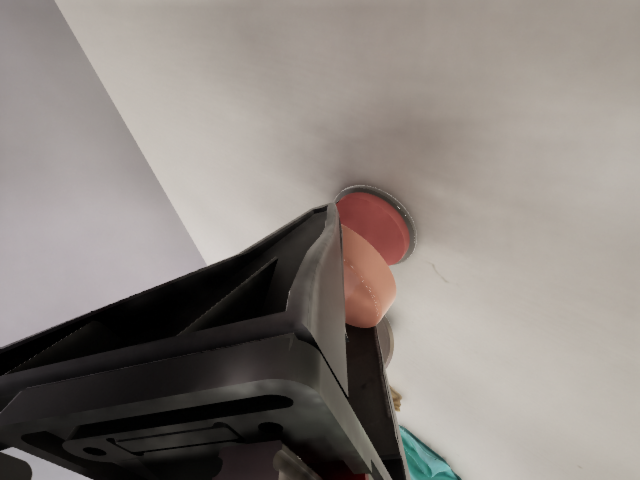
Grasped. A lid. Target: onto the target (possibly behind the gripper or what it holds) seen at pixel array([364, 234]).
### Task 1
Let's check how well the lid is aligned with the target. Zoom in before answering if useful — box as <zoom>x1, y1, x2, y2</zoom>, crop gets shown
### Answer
<zoom>260, 140, 460, 340</zoom>
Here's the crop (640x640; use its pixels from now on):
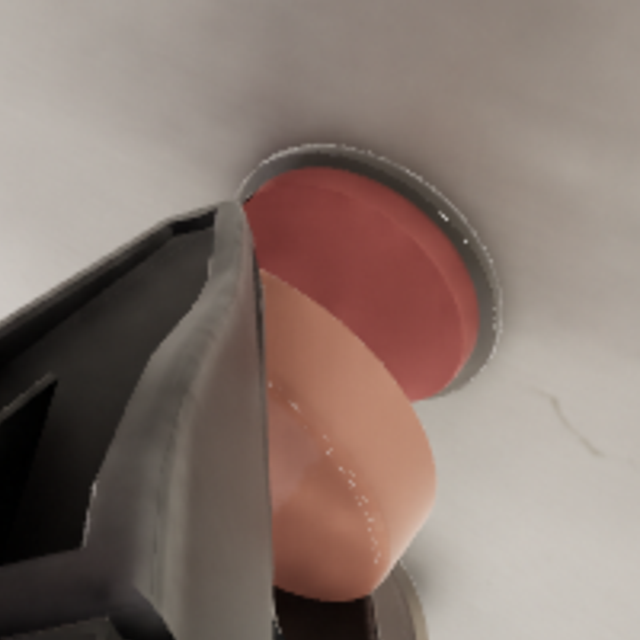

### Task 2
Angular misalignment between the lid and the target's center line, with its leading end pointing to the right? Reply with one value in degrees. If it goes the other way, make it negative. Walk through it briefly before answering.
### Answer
Leading end at [267, 405]
10 mm back along its center line: [227, 449]
If it were straight, that would be at [228, 450]
The difference has a component of 0.8 px to the left
At about 6.93 px/mm, that's 0.8 / 6.93 = 0.1 mm
Its rear end leans asin(0.1 / 10) = 1° that way, so its leading end points to the right
So: 1

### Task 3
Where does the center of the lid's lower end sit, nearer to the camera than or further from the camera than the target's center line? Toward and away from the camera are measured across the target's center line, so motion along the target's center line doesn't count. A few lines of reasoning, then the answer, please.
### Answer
Leading end at [267, 405], target at [334, 302]
Gap along the axis ≈ 29.8 mm
Pushed straight on, it lands at [365, 291]
Its miss has a component of 28.2 px nearer to the camera
Scale that way ≈ 3.7 px/mm
Offset = 28.2 / 3.7 = 7.6 mm
So: Nearer
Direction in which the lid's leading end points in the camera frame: [0.62, -0.60, 0.51]
